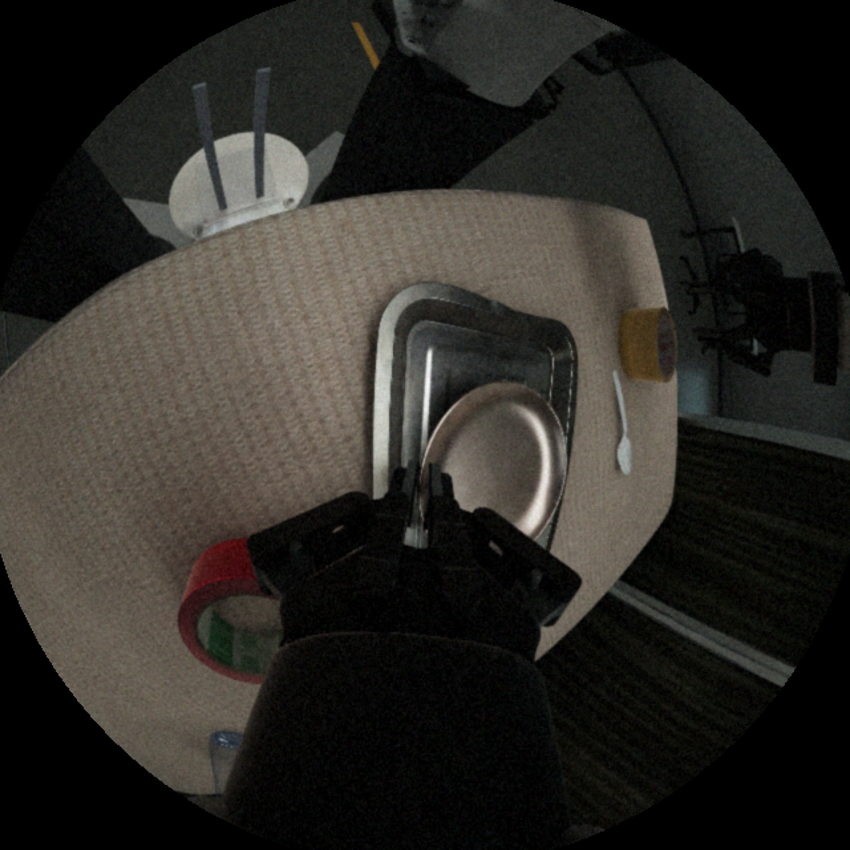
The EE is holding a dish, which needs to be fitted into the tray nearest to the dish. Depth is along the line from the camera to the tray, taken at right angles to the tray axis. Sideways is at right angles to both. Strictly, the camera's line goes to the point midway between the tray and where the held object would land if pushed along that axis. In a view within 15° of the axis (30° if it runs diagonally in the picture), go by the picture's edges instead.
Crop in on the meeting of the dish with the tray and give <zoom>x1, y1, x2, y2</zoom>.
<zoom>190, 190, 690, 690</zoom>
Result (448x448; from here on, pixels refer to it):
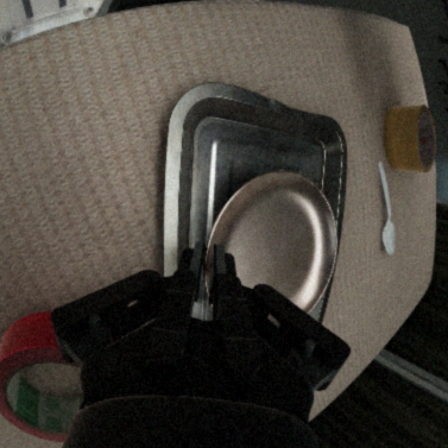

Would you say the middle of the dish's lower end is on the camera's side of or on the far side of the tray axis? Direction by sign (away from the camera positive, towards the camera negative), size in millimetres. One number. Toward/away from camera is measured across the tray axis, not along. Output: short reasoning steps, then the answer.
Leading end at (273, 256), tray at (271, 254)
Gap along the axis ≈ 5.2 mm
Pushed straight in, it lands at (269, 254)
Its miss has a component of 1.2 px towards the camera
Scale that way ≈ 0.86 px/mm
Offset = 1.2 / 0.86 = 1.4 mm
Final answer: -1.4

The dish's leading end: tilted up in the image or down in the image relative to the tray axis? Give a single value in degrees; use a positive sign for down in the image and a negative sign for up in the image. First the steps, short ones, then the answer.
Leading end at (273, 256)
10 mm back along its center line: (281, 258)
If it were straight, that would be at (281, 259)
The difference has a component of 0.9 px up in the image
At about 1.25 px/mm, that's 0.9 / 1.25 = 0.7 mm
Its tail end leans asin(0.7 / 10) = 4° that way, so its leading end points down in the image
Final answer: 4

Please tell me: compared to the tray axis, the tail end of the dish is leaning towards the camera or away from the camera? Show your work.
If it were straight, the dish would be seen about 44° from end-on
It's seen about 42° from end-on
Its tail end leans 44 - 42 = 2° towards the camera, so its leading end points away from the camera
Final answer: towards
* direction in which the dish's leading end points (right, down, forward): [-0.44, -0.07, 0.90]
